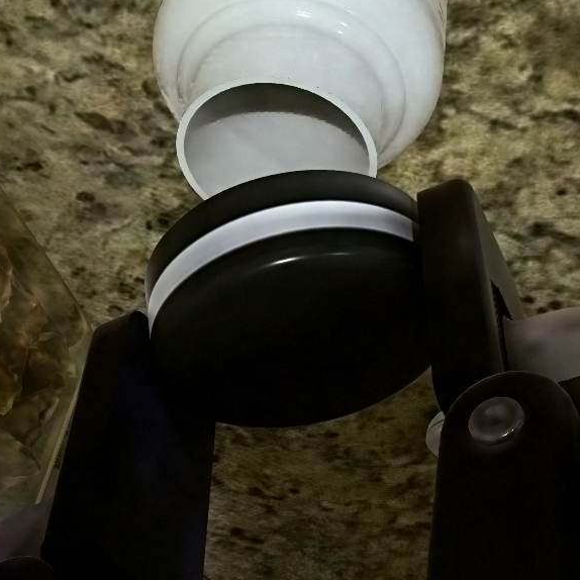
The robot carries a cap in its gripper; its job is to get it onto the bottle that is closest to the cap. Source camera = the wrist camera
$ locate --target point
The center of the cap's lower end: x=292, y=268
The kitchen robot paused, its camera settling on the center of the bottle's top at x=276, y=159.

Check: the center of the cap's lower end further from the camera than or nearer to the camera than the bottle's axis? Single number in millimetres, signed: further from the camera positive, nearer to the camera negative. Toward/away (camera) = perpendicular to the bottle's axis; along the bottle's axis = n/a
-1.8
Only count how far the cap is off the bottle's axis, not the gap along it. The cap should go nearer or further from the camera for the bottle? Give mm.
Further, 1.8 mm.
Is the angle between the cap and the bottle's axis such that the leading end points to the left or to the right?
Left
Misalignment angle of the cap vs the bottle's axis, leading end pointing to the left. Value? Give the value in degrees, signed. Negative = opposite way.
+18
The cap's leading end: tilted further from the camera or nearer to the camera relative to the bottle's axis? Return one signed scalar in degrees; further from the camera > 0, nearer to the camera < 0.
-3
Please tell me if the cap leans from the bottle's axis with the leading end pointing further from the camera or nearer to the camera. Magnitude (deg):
3 degrees nearer
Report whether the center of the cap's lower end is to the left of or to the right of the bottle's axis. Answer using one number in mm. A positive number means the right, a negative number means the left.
+5.5
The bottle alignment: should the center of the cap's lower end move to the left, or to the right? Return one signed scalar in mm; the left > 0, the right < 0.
+5.5
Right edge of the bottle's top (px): x=376, y=179
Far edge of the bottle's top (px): x=263, y=229
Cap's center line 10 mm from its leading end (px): x=304, y=327
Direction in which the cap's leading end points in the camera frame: [-0.20, -0.75, 0.64]
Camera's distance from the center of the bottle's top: 16.0 cm
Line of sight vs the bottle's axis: 41 degrees
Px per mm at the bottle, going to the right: 6.4
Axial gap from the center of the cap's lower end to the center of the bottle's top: 23.7 mm
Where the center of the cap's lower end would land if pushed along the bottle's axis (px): x=312, y=157
